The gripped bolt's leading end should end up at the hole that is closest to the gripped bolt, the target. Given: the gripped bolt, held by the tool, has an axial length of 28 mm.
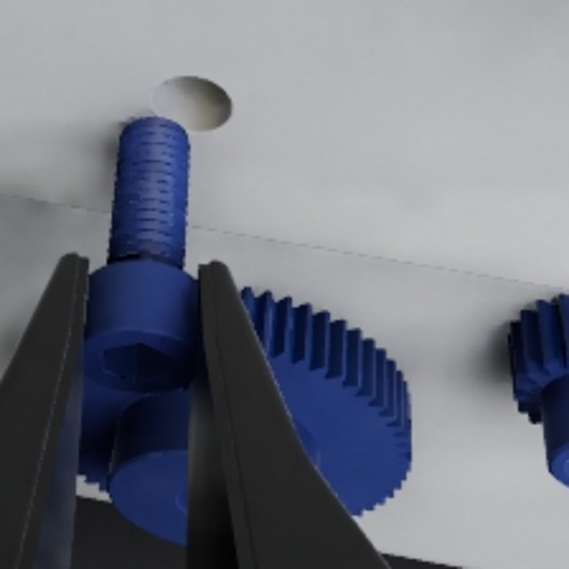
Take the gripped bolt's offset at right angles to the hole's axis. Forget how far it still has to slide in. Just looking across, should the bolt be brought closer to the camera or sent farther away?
closer
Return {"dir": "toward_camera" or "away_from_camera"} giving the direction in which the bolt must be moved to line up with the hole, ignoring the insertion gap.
{"dir": "toward_camera"}
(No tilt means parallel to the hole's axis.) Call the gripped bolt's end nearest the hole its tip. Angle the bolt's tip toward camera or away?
away
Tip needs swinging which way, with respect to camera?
Away from the camera.
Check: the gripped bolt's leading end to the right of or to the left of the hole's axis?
Left
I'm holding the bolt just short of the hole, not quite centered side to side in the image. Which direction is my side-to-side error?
Leftward.
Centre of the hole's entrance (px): [191, 105]
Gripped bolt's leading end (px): [155, 139]
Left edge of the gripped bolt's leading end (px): [119, 135]
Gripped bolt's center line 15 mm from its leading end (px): [146, 249]
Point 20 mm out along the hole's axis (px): [168, 250]
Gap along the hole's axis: 1 mm
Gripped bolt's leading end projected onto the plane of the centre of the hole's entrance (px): [156, 132]
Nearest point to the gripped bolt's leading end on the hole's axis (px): [190, 112]
